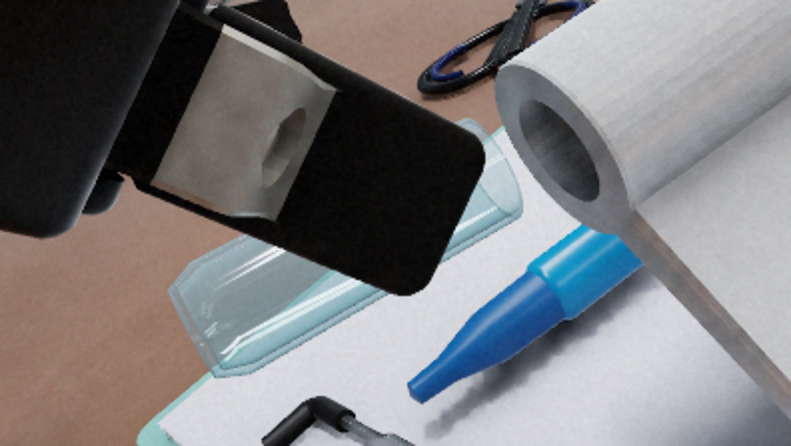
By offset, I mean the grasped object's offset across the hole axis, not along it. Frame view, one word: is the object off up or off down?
up
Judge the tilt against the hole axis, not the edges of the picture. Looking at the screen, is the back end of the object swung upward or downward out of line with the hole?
upward
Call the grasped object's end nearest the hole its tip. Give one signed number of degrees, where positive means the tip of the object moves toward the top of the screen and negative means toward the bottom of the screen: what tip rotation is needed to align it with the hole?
5
